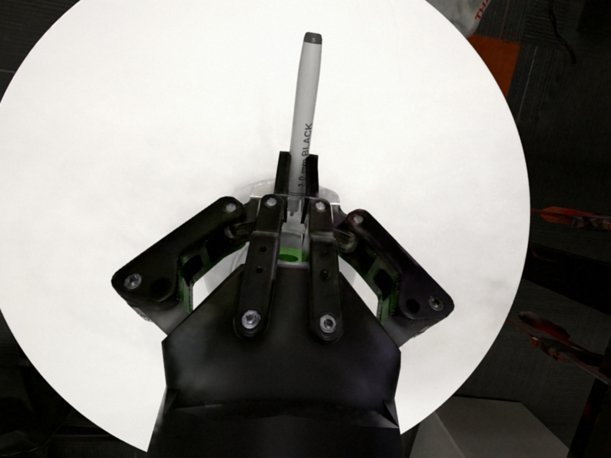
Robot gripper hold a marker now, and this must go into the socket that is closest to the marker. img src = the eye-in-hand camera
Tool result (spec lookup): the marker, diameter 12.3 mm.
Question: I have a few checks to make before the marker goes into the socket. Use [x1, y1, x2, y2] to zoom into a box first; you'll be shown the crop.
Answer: [220, 160, 360, 300]
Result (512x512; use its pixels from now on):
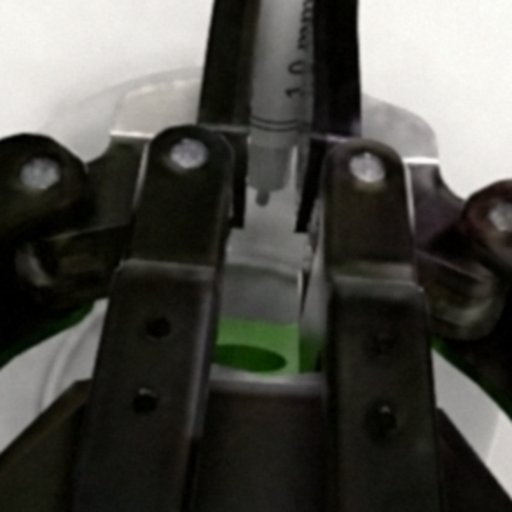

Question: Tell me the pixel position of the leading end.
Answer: (261, 205)

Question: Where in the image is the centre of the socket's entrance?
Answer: (243, 357)

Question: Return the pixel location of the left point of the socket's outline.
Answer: (198, 352)

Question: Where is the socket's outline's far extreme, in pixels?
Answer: (244, 344)

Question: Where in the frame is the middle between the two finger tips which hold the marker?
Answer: (282, 20)

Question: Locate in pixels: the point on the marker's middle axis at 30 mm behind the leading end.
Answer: (279, 62)

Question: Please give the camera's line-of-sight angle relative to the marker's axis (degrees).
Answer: 54°

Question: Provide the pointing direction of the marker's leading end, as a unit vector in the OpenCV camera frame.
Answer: [-0.13, 0.78, 0.62]

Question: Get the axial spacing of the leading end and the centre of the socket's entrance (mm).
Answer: 30.0 mm

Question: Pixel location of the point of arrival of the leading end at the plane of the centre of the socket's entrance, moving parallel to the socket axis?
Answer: (243, 357)

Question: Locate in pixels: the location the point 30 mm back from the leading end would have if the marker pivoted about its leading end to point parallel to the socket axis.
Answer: (281, 43)

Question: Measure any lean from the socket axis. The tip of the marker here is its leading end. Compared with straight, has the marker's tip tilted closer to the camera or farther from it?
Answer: Farther from the camera.
